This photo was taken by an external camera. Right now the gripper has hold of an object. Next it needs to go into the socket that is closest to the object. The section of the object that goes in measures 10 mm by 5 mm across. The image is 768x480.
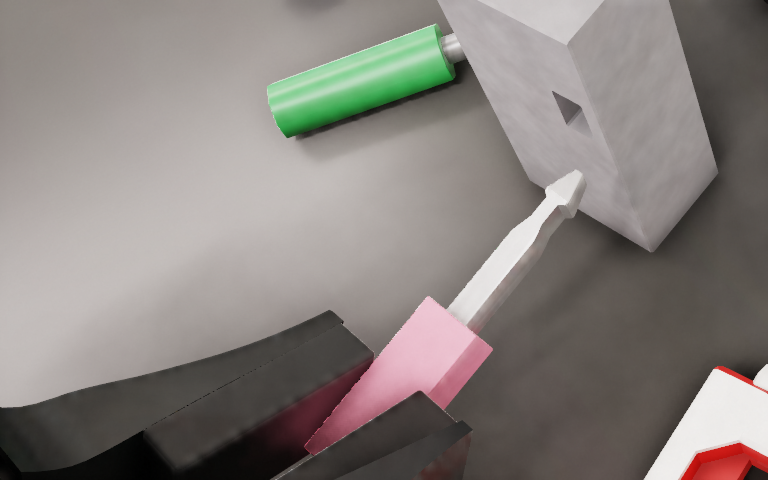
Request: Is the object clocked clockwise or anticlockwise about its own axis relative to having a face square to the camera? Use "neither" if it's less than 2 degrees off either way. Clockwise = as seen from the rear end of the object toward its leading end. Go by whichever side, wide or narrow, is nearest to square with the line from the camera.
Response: Anticlockwise
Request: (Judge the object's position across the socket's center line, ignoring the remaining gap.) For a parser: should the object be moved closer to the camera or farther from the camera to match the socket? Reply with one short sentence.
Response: It should be moved farther from the camera.
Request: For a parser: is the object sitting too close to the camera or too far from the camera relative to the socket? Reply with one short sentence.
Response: It is too close to the camera.
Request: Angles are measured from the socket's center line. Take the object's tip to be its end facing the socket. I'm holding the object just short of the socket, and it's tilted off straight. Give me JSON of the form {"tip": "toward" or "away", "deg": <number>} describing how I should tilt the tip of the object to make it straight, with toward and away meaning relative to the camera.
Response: {"tip": "away", "deg": 9}
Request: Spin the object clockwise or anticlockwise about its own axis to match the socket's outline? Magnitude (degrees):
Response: Anticlockwise, 15 degrees
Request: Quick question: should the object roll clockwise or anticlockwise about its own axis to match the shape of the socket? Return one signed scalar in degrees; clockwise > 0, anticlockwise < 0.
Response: -15
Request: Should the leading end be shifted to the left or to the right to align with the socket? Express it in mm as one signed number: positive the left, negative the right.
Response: 8.5
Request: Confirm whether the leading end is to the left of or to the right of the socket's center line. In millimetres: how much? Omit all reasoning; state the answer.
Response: Right, 8.5 mm
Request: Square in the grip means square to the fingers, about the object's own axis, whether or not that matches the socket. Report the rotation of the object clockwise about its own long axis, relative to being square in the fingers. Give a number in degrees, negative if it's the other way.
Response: 9
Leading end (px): (581, 176)
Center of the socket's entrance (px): (573, 116)
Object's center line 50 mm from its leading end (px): (411, 383)
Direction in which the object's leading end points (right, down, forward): [0.64, -0.77, 0.01]
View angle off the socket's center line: 72 degrees
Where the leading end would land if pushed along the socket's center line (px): (613, 139)
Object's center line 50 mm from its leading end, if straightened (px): (409, 381)
